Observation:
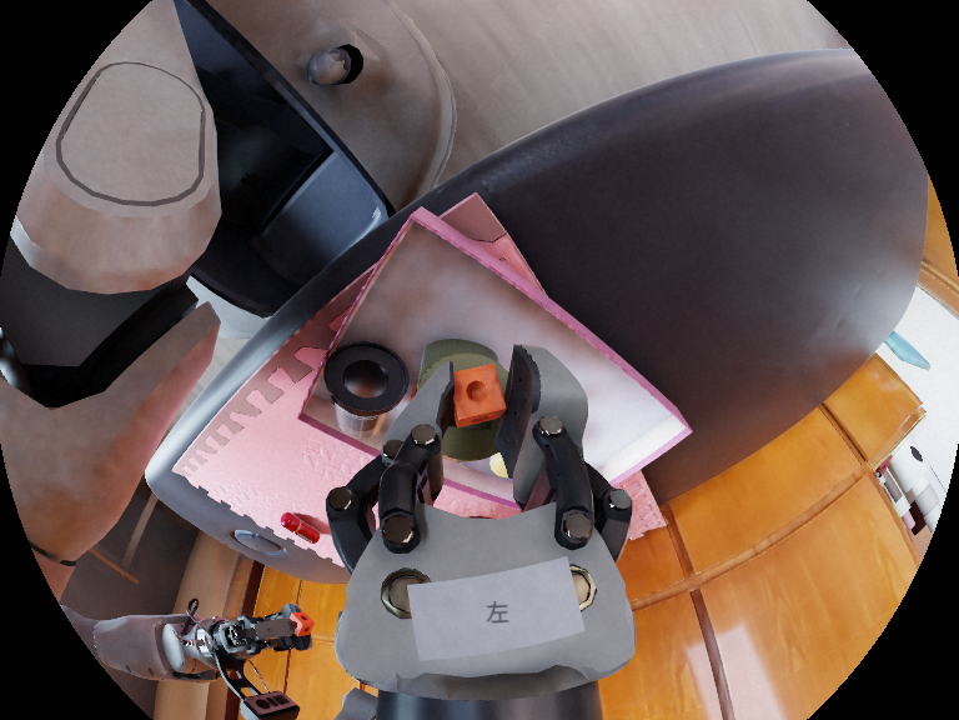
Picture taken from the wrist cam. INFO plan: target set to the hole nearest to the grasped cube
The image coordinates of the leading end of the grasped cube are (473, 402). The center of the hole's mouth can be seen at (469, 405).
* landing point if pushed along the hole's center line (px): (466, 409)
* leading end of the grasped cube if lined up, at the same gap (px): (476, 397)

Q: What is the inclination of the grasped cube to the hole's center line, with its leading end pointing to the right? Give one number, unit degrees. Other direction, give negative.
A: 6
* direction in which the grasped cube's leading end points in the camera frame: [-0.10, 0.35, 0.93]

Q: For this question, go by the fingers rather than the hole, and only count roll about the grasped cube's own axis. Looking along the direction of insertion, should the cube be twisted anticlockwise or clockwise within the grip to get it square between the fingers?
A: clockwise

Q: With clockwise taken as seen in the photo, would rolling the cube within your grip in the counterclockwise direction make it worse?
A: Yes

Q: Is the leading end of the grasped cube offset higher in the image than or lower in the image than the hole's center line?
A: lower

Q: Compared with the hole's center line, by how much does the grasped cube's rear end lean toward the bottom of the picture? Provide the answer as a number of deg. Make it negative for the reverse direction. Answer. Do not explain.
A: -2

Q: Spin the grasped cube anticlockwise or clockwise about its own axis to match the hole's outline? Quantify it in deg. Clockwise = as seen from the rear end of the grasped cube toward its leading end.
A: clockwise, 17°

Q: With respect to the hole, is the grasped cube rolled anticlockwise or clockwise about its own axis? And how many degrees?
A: anticlockwise, 17°
